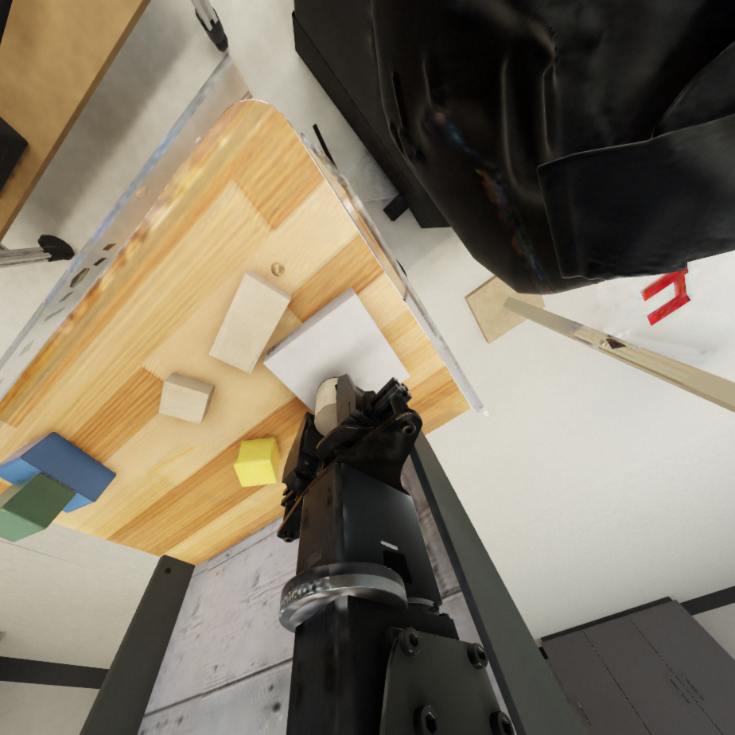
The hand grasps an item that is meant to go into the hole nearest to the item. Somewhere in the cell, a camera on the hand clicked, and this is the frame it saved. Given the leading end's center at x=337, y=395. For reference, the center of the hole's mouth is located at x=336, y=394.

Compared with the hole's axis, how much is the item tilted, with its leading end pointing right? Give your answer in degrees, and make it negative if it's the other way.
3
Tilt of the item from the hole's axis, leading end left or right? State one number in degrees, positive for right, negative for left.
3
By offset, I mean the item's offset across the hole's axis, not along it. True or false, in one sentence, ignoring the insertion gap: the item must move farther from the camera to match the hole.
True, it must move farther from the camera.
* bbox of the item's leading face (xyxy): [317, 377, 357, 411]
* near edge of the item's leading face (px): x=334, y=377
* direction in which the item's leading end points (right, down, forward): [-0.04, -0.52, 0.85]
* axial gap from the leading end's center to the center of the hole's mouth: 0.6 cm
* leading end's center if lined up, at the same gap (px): x=337, y=398
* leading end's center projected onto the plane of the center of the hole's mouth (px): x=336, y=391
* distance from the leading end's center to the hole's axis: 0.3 cm
